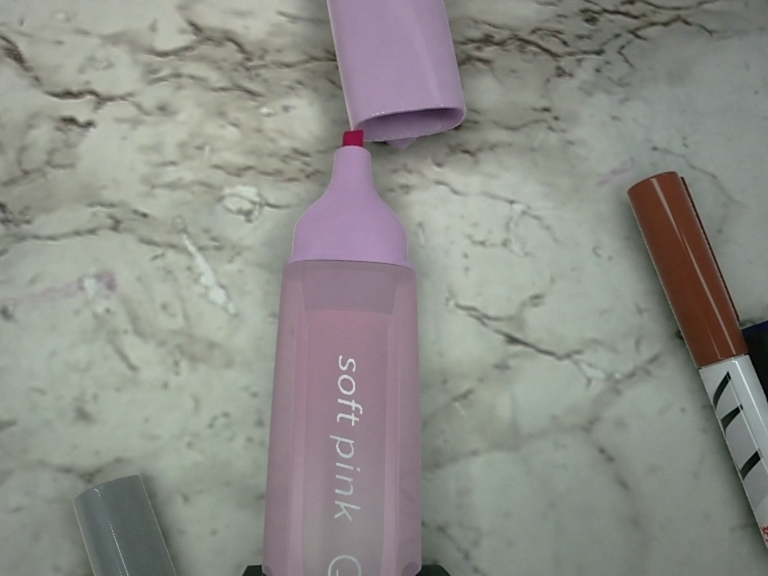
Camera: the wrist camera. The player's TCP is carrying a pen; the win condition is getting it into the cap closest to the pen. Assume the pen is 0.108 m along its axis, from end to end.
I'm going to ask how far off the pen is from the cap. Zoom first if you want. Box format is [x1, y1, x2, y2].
[90, 0, 510, 420]
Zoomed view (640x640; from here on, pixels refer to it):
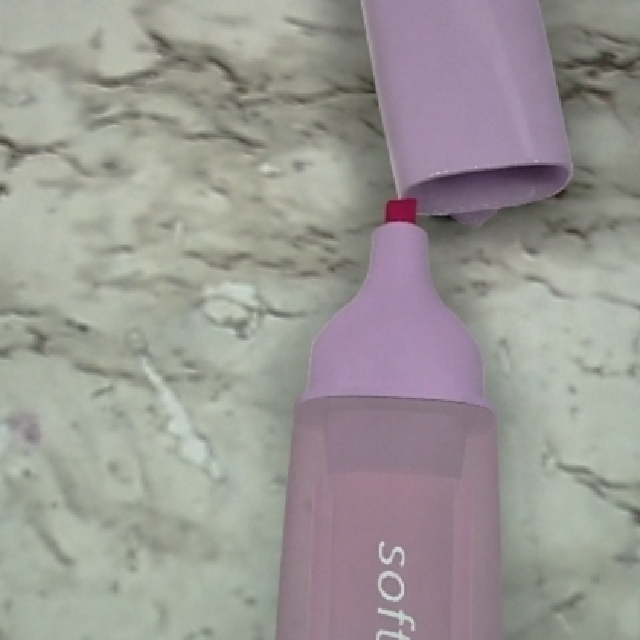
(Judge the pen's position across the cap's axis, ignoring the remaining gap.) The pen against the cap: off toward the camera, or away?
toward the camera
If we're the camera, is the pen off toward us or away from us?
toward us
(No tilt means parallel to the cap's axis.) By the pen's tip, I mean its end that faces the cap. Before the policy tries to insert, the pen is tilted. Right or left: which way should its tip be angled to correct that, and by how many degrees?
Left, 10 degrees
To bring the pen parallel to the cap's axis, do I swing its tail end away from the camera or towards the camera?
Away
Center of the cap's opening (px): (486, 189)
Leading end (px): (401, 197)
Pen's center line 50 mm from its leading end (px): (391, 567)
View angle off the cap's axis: 68°
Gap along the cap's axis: 0.5 mm
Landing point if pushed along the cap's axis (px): (400, 193)
